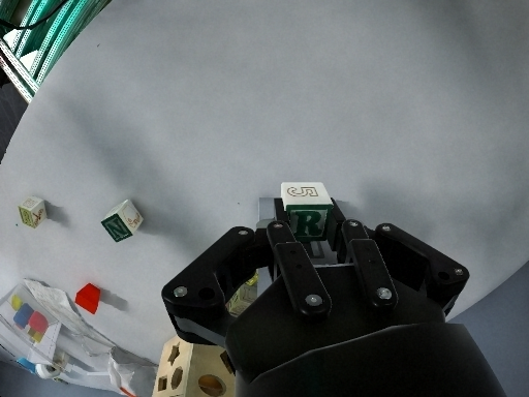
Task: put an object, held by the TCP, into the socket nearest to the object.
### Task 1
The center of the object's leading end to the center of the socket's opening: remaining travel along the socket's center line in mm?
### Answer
11.6 mm
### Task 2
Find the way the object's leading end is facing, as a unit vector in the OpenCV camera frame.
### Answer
[0.00, 0.87, 0.50]
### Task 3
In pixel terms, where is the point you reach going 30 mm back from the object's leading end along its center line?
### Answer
[305, 192]
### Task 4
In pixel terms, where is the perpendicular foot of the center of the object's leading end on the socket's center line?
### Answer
[298, 229]
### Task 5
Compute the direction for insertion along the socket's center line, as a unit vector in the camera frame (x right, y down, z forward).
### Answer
[-0.03, 0.88, 0.48]
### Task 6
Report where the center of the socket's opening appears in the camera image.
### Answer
[296, 242]
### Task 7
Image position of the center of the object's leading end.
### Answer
[302, 228]
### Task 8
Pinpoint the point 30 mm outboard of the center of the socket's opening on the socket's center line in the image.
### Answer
[300, 207]
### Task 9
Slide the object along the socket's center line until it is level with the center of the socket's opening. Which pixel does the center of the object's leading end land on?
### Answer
[300, 241]
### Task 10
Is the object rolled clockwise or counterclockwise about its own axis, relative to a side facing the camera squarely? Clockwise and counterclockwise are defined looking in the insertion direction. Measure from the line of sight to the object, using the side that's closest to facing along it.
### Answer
Counterclockwise
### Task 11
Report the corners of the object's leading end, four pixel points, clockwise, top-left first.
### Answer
[279, 217], [318, 216], [326, 241], [282, 242]
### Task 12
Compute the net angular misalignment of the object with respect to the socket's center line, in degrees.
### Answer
2°
